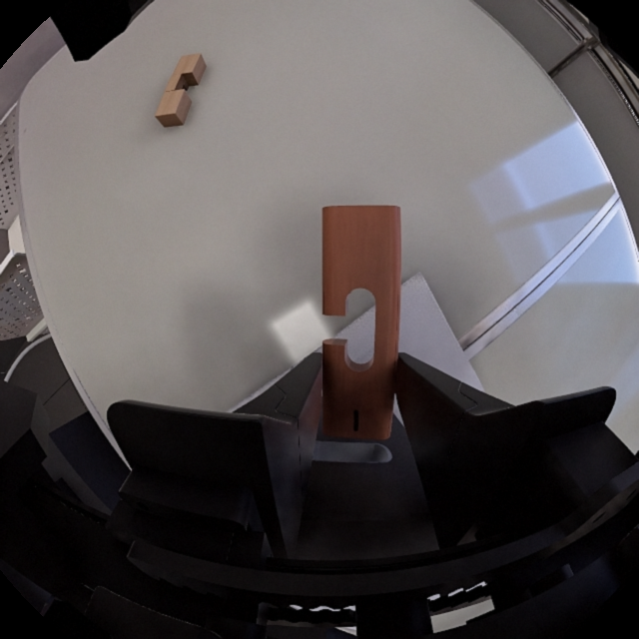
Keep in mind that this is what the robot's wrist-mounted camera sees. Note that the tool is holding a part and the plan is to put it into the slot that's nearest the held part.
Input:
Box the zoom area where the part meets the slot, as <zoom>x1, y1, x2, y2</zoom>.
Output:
<zoom>140, 180, 490, 530</zoom>
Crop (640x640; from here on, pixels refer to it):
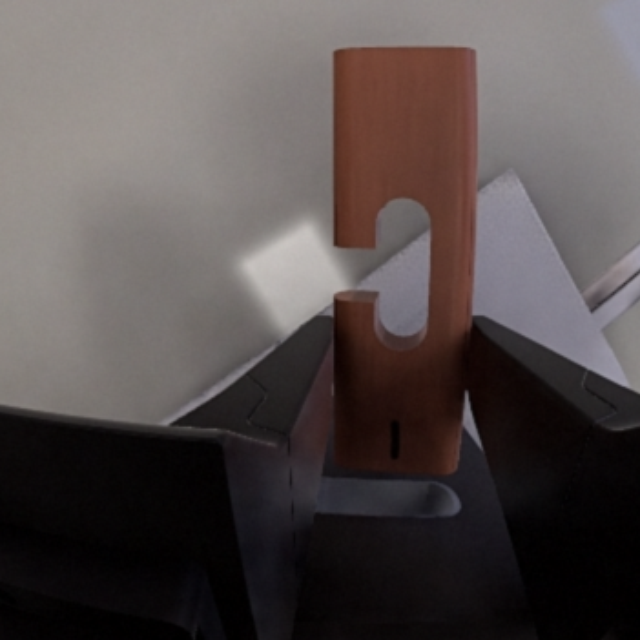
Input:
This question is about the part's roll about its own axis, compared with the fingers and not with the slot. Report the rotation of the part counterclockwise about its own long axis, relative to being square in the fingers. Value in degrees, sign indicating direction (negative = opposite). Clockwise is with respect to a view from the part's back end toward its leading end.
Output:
-10.6
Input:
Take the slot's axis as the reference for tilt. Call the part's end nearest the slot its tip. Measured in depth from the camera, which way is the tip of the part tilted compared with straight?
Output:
Away from the camera
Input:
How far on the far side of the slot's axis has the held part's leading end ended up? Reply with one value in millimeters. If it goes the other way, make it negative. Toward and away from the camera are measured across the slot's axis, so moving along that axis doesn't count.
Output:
3
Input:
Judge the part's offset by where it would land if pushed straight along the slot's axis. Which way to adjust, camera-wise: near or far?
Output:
Near.
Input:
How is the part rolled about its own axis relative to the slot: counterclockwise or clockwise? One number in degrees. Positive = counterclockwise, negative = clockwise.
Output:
-14.1
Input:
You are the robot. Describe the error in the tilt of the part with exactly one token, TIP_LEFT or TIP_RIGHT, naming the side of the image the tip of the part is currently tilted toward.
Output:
TIP_RIGHT
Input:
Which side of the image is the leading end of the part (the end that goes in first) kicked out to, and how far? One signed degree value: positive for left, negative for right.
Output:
-5.2°
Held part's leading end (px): (395, 461)
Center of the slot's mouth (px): (380, 496)
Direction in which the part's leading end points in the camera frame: [0.00, 0.99, 0.16]
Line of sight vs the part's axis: 57.7°
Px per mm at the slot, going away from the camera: 2.1
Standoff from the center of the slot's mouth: 9 mm
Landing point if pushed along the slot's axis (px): (389, 492)
